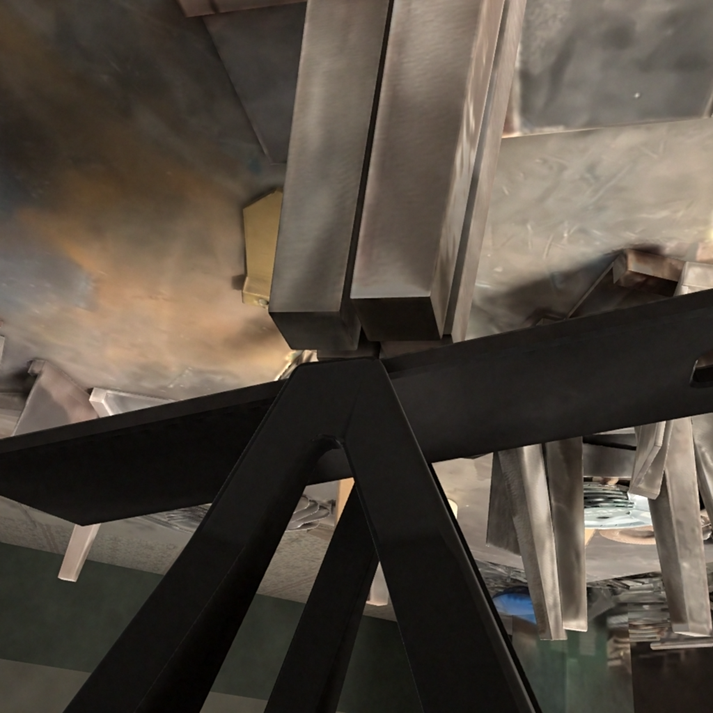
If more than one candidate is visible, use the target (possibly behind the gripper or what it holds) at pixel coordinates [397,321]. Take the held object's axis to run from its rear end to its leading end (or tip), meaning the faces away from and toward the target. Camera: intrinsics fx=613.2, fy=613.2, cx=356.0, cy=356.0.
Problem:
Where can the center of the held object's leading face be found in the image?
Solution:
[361, 416]
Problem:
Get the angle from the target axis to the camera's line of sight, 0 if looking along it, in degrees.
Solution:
58°
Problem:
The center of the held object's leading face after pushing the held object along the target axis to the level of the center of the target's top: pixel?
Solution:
[374, 329]
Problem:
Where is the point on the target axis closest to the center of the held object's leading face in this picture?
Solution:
[385, 410]
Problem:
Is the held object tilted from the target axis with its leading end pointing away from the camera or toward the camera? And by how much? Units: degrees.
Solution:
away, 3°
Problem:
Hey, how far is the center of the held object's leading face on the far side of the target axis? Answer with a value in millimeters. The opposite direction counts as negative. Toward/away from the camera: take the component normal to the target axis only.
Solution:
4
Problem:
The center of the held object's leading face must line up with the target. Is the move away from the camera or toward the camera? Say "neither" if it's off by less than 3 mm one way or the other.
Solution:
toward
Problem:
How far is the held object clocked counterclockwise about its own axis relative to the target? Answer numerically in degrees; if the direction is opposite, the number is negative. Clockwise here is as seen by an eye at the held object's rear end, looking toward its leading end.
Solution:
1
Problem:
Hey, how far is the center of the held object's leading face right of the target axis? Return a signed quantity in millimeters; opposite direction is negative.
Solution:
-4
